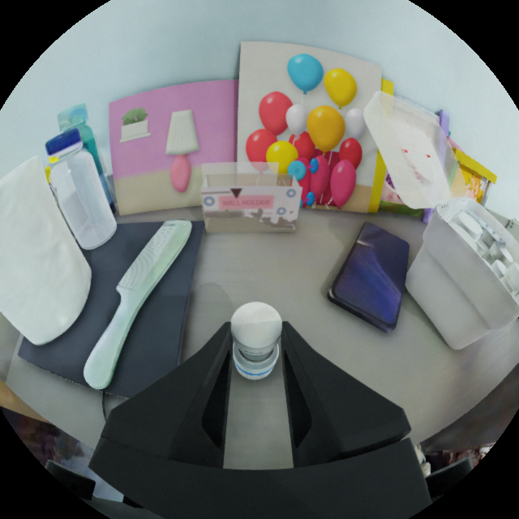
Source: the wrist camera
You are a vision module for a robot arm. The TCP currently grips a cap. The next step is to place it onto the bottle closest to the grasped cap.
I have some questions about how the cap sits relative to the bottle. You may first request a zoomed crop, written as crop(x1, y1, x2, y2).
crop(200, 290, 300, 390)
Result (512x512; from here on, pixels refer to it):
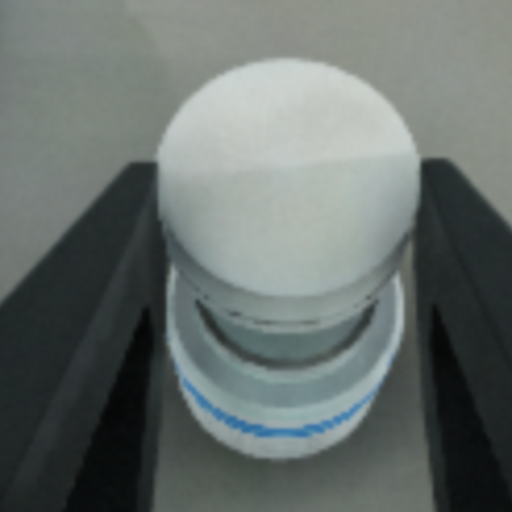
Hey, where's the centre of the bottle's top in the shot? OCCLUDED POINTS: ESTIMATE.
(286, 282)
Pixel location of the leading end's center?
(286, 214)
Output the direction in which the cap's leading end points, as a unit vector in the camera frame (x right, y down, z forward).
[-0.04, 0.66, 0.75]
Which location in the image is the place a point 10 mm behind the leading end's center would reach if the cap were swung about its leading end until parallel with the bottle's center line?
(288, 176)
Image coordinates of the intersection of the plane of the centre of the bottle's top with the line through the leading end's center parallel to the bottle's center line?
(284, 237)
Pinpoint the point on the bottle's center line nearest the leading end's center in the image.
(288, 262)
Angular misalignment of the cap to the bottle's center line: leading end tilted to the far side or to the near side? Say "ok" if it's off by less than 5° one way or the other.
ok
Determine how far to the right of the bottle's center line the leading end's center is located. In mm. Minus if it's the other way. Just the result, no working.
-0.6
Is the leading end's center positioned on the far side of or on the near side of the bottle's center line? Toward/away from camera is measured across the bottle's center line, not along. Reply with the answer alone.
Far side
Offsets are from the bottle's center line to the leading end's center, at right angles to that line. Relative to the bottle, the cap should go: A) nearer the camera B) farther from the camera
A
